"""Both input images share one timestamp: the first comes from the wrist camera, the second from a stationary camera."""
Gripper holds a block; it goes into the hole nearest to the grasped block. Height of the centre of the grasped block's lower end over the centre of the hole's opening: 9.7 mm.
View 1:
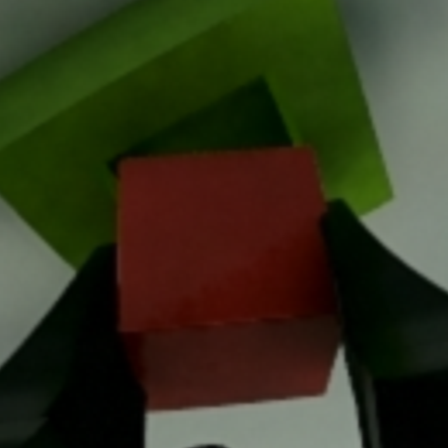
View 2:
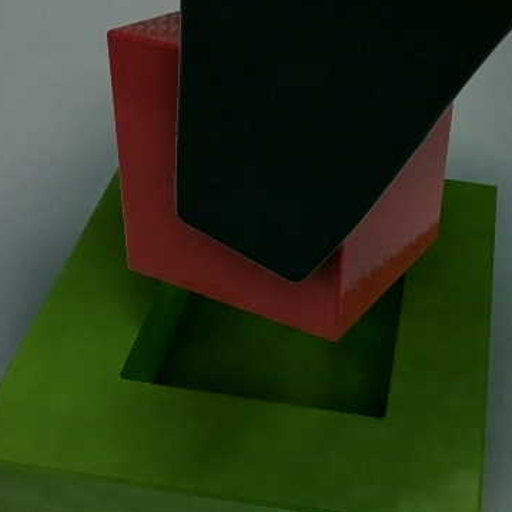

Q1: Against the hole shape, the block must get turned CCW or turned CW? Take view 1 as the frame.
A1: CCW
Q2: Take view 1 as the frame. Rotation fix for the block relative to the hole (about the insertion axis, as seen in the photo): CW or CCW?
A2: CCW
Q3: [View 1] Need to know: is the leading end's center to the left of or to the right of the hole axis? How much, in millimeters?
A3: left, 3 mm
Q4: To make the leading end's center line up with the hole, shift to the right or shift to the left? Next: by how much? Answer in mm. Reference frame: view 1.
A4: right, 3 mm
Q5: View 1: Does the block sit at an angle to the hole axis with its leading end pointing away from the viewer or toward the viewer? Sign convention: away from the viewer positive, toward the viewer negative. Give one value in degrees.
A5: -2.9
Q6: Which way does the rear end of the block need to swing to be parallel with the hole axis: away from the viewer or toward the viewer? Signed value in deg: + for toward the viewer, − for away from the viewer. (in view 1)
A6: +2.9
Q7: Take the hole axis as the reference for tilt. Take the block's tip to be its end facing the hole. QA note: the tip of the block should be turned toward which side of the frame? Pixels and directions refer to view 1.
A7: Left
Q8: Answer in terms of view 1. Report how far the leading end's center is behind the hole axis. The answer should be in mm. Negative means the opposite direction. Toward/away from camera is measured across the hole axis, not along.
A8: -2
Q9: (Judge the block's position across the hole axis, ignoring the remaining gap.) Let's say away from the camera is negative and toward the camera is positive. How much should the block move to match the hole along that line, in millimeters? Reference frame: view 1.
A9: -2 mm
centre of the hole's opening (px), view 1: [217, 181]
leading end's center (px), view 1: [217, 209]
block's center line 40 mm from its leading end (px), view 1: [235, 370]
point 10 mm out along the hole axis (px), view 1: [231, 209]
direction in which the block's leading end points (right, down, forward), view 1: [-0.15, -0.81, 0.57]
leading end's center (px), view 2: [292, 254]
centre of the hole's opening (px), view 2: [278, 299]
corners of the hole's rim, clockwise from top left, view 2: [193, 203], [412, 234], [384, 418], [118, 379]
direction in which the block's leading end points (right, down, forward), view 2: [-0.07, 0.85, 0.52]
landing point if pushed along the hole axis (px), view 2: [292, 290]
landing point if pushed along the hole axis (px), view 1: [204, 182]
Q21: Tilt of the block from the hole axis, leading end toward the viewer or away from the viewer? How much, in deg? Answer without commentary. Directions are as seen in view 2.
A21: toward, 16.0°
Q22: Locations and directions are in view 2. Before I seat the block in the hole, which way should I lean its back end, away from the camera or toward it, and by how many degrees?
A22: Toward the camera, by 16.0 degrees.
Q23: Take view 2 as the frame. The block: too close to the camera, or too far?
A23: Too far
